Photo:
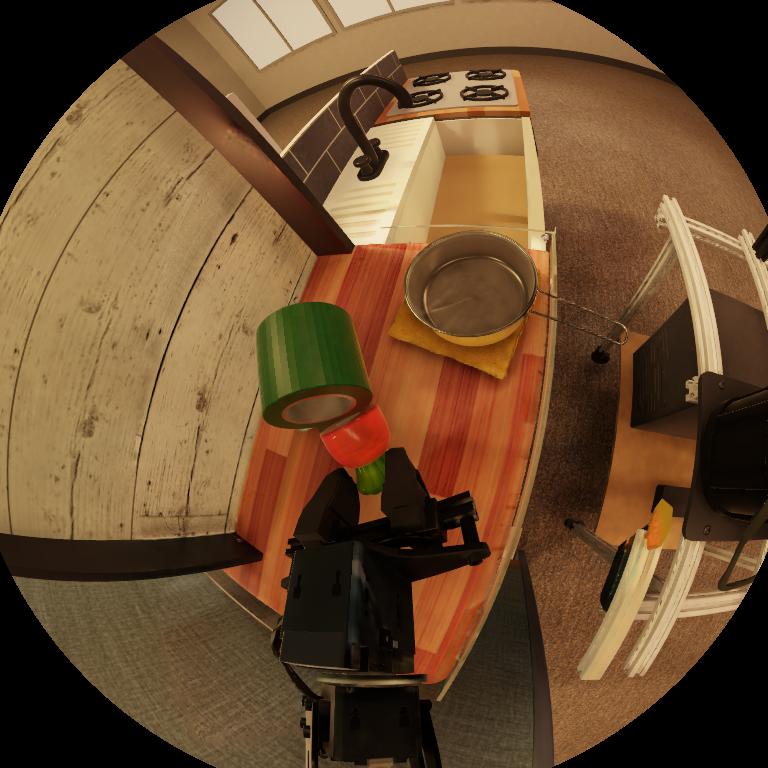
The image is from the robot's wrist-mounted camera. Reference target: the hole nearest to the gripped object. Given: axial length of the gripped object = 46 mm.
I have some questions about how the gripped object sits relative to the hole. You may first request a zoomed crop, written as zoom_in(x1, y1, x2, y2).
zoom_in(240, 310, 450, 520)
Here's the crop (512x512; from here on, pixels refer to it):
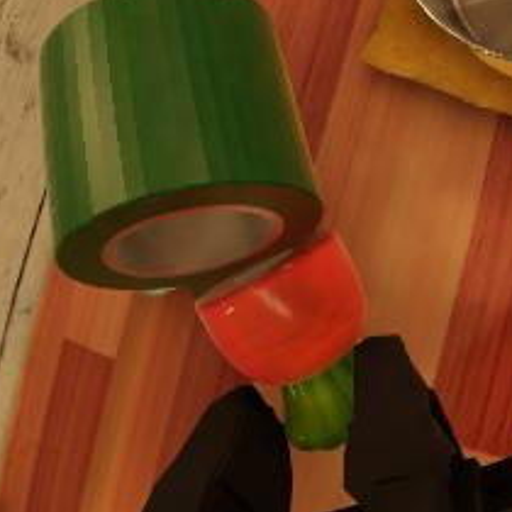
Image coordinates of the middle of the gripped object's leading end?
[261, 266]
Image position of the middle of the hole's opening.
[191, 245]
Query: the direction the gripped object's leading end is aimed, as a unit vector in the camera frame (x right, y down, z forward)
[-0.47, -0.88, -0.05]
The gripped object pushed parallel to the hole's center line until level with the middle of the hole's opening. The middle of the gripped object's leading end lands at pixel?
[253, 232]
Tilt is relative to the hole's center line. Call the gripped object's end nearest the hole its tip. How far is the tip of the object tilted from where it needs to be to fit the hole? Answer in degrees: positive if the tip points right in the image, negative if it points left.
-16°
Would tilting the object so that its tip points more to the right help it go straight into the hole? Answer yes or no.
yes
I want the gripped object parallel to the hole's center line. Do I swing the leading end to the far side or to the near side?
Far side
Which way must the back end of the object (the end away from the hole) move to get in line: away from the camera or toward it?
Toward it
